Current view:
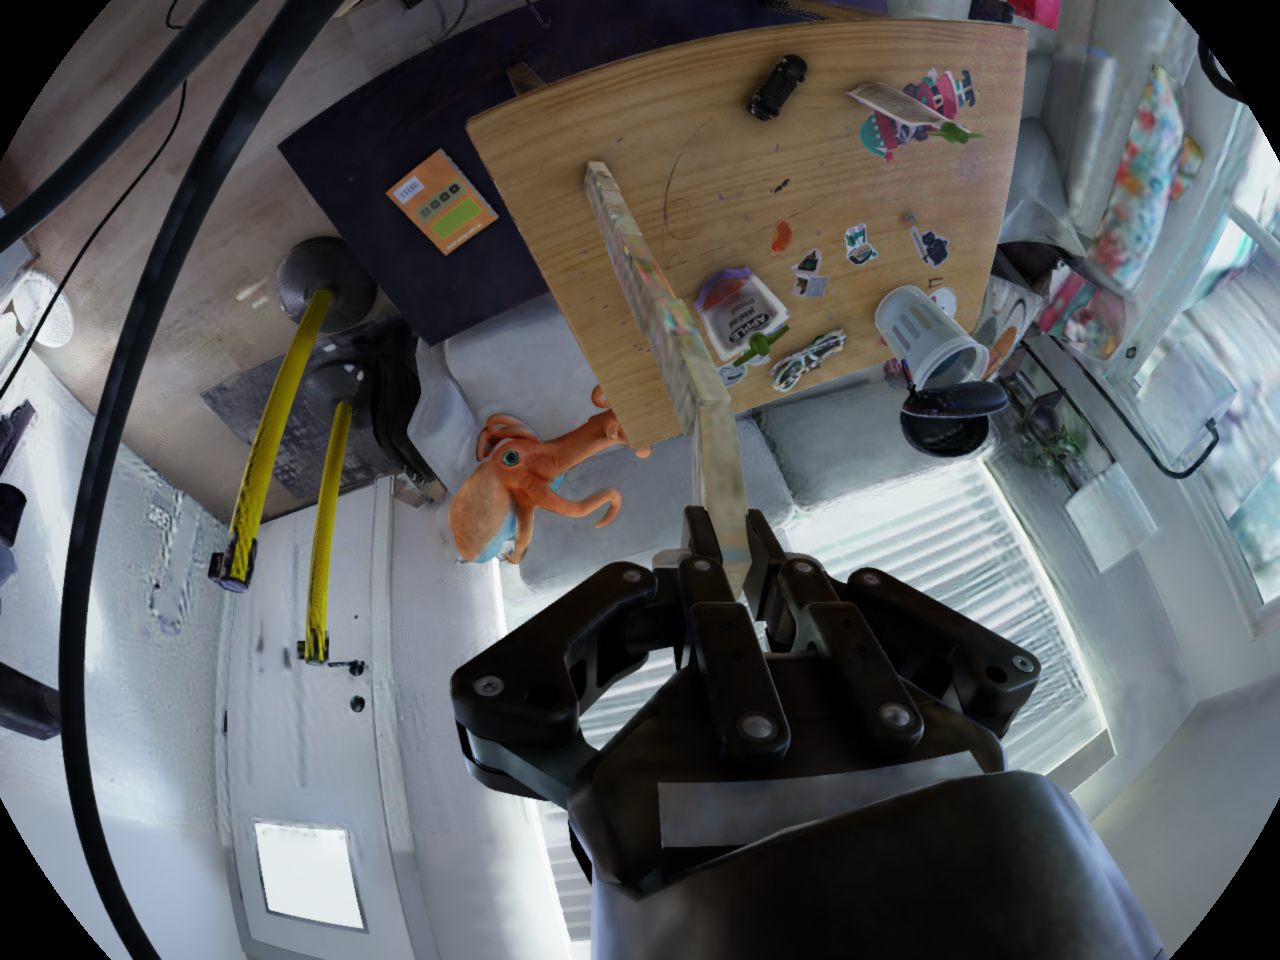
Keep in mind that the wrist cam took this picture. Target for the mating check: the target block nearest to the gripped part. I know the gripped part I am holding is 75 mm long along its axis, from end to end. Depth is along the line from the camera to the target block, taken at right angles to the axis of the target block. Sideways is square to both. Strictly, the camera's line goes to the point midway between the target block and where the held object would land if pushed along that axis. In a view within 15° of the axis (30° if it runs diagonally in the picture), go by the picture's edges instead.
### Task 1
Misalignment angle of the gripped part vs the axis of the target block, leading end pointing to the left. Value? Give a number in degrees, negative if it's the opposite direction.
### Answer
-11
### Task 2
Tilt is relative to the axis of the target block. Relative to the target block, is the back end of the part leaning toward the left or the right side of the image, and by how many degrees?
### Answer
Toward the left side, 11 degrees
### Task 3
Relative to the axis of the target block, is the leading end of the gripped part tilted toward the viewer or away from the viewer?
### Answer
away
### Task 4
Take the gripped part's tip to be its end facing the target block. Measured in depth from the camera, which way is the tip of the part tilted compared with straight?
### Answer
Away from the camera
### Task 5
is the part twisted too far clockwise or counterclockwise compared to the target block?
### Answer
counterclockwise
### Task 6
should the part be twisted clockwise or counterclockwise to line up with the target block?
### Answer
clockwise
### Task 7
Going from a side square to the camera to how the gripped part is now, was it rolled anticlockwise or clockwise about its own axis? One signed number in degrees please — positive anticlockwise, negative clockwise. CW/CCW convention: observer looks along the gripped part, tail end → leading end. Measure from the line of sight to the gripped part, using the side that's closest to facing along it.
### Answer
-12
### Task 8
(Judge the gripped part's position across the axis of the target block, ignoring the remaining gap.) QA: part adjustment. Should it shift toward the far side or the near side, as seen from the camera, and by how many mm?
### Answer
Far side, 2.0 mm
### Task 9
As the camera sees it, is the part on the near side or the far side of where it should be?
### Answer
the near side
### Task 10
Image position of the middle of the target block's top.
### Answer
(707, 419)
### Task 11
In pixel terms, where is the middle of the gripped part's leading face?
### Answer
(711, 429)
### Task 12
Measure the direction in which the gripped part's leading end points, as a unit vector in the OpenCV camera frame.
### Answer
[0.04, -0.73, 0.69]
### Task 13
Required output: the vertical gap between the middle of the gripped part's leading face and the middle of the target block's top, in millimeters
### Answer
7.3 mm
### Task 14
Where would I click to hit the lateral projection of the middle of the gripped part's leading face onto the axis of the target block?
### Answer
(713, 431)
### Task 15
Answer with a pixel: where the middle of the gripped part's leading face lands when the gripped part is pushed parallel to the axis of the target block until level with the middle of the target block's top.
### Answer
(706, 416)
